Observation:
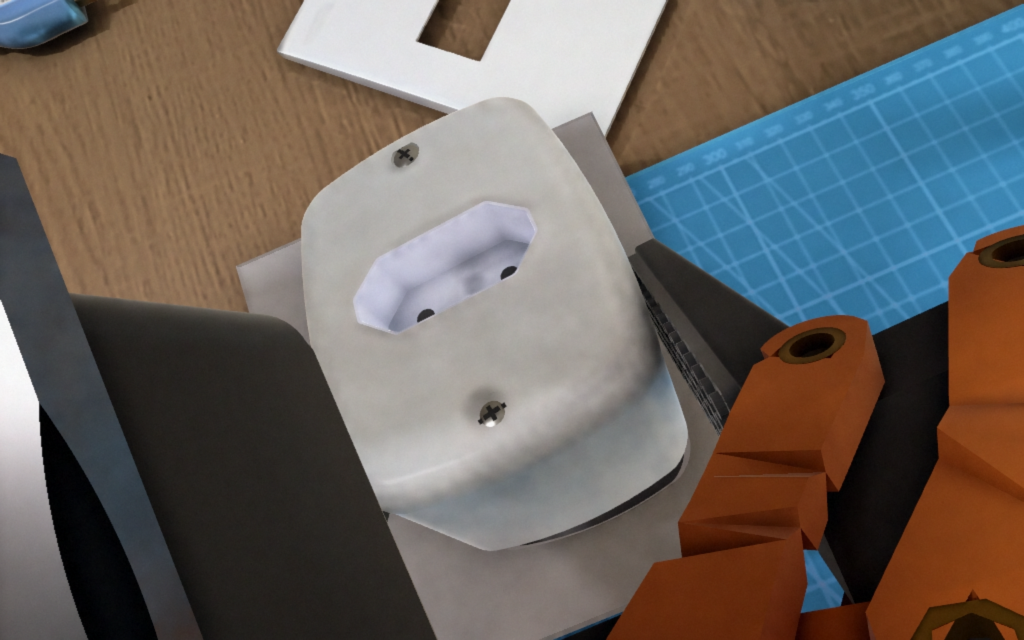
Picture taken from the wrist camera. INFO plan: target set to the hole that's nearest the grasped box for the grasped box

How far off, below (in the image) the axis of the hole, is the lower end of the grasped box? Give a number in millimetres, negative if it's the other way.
1.6
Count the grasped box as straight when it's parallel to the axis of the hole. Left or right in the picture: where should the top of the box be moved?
Right
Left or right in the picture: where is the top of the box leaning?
Left
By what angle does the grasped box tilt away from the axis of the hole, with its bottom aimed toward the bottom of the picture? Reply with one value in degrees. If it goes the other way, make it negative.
14
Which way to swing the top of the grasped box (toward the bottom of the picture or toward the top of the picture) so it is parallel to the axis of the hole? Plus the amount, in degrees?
down, 14°
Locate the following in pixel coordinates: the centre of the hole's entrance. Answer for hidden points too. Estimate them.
[534, 372]
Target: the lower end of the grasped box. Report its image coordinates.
[527, 369]
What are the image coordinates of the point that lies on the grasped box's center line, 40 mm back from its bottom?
[458, 285]
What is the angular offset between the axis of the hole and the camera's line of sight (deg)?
12°
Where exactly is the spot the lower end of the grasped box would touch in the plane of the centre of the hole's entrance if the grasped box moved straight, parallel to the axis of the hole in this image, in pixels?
[534, 378]
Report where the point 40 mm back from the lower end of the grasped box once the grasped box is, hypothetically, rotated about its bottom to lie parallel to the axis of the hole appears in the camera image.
[500, 330]
